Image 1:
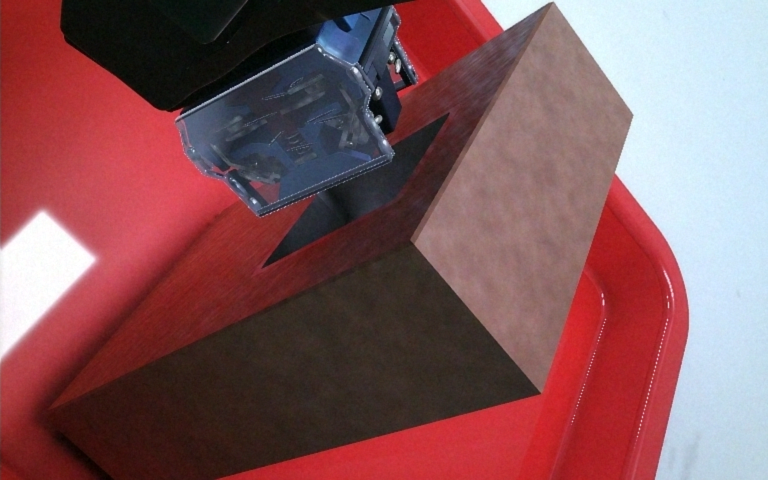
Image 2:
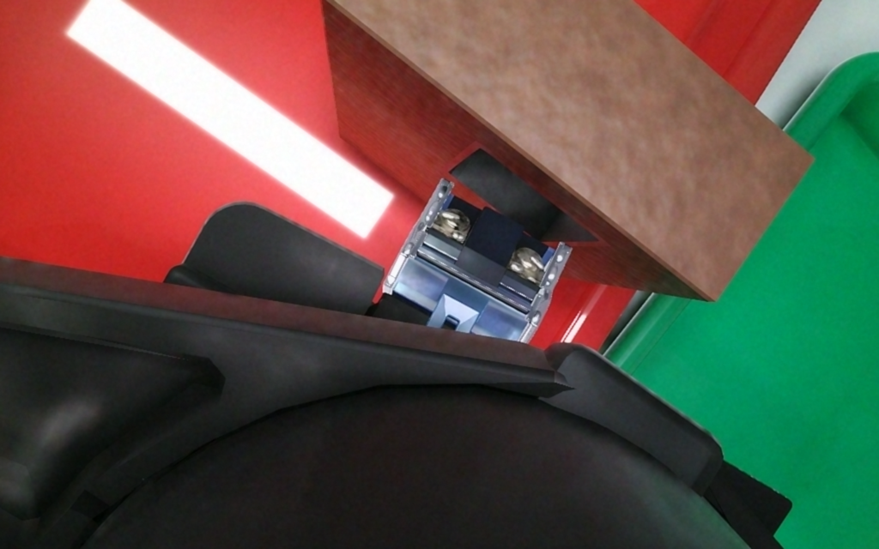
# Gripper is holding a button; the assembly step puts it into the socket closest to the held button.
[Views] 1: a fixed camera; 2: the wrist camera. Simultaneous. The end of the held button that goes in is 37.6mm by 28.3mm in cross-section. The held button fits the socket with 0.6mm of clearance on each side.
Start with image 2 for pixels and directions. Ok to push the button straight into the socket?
No. Swing the button's rear end 8° left and 9° to the far side, pivoting on its leading end. Twist it 9° clockwise, as seen from its rear end. Move the button 4.1 mm to the far side. Then guide it straight in.
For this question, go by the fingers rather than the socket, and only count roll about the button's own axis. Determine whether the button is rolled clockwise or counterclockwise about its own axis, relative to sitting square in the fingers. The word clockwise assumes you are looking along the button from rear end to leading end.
Counterclockwise
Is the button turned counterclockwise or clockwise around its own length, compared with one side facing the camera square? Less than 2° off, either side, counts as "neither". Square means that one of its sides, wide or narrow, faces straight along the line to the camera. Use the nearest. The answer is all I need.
Clockwise
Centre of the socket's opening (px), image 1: (354, 191)
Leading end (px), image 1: (340, 146)
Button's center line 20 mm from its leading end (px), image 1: (277, 61)
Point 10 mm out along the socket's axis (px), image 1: (320, 152)
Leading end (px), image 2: (492, 231)
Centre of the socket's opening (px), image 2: (514, 202)
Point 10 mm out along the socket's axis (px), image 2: (488, 238)
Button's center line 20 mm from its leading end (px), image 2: (449, 313)
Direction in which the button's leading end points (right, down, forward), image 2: [0.46, -0.86, 0.20]
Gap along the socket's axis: 8.6 mm
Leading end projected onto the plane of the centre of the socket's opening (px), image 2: (516, 198)
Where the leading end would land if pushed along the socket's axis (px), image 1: (370, 181)
